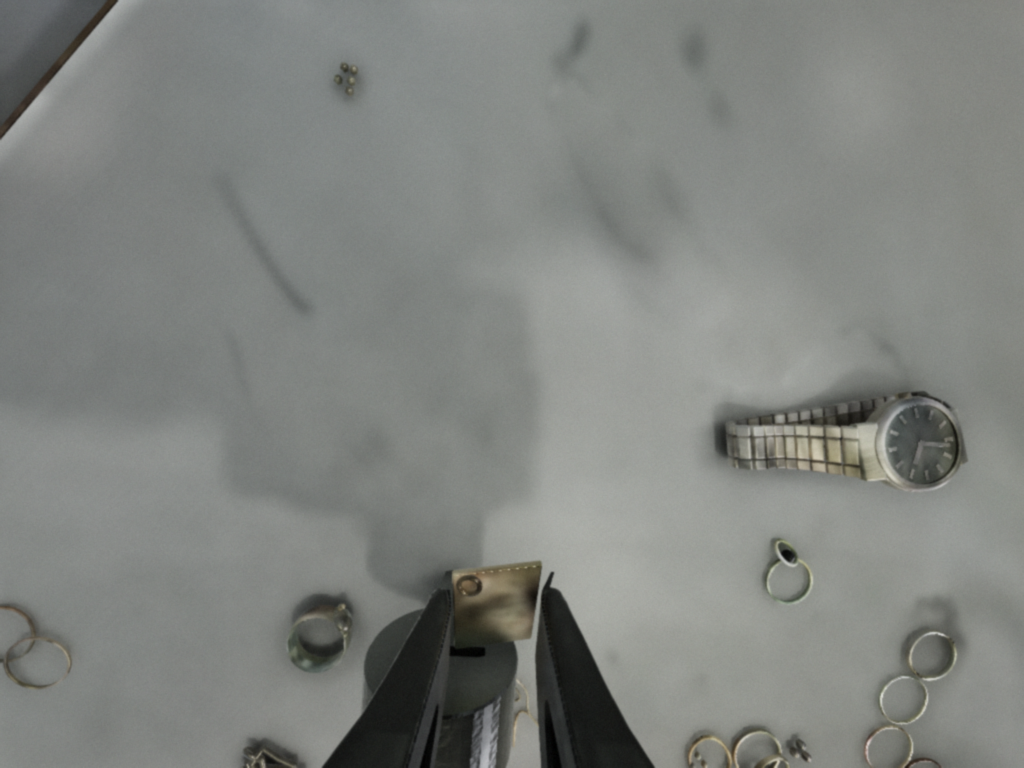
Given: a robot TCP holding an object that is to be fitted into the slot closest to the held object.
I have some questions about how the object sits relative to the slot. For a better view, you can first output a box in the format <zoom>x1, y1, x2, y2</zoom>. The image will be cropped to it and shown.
<zoom>360, 370, 680, 690</zoom>
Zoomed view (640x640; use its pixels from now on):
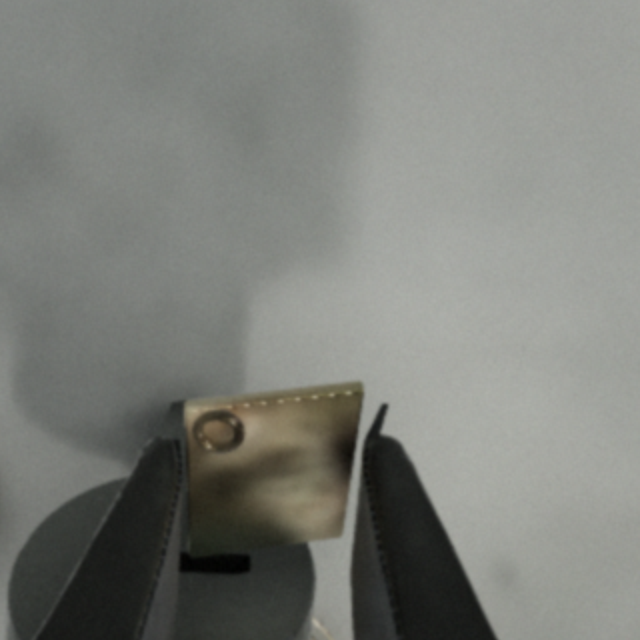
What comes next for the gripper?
Swing the object's back end 4.9 degrees to the right and 28.2 degrees further from the camera, pivoting on its leading end. Roll it 6.7 degrees clockwise, as seen from its back end. Move the object 12.5 mm to the left and 6.2 mm further from the camera. Then slide it straight in.
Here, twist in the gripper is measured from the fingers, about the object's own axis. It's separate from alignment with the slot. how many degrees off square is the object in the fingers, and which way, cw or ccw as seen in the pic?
9.8° ccw
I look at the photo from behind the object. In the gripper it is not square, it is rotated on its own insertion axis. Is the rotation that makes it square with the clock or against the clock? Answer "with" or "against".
with
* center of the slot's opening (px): [167, 561]
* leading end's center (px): [267, 544]
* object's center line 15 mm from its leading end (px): [265, 475]
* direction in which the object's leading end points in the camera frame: [-0.01, 0.86, 0.52]
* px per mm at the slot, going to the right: 7.7
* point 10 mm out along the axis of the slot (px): [172, 487]
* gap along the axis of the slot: 7.3 mm
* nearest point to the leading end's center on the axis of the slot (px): [171, 507]
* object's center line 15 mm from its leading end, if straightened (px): [276, 426]
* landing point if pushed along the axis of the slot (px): [262, 601]
